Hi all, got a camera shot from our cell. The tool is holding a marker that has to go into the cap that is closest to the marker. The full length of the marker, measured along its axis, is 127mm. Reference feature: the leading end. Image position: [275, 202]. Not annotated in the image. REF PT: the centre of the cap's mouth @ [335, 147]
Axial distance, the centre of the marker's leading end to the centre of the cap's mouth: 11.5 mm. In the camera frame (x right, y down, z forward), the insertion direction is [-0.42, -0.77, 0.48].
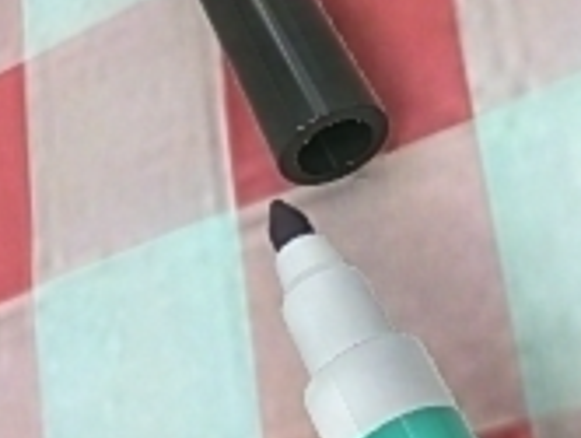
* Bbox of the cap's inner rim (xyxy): [297, 120, 373, 174]
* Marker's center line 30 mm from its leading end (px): [377, 400]
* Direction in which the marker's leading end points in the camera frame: [-0.43, -0.72, 0.54]
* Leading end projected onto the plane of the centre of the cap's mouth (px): [240, 131]
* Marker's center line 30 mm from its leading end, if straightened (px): [377, 410]

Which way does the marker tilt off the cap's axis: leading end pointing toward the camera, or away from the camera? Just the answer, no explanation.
Away

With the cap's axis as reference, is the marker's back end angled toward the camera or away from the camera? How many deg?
Toward, 4.1°

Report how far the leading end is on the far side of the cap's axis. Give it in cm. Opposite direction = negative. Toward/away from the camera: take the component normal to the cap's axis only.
-1.36

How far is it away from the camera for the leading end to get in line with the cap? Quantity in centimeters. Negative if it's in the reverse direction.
1.36

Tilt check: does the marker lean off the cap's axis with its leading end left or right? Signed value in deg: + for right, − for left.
-1.1
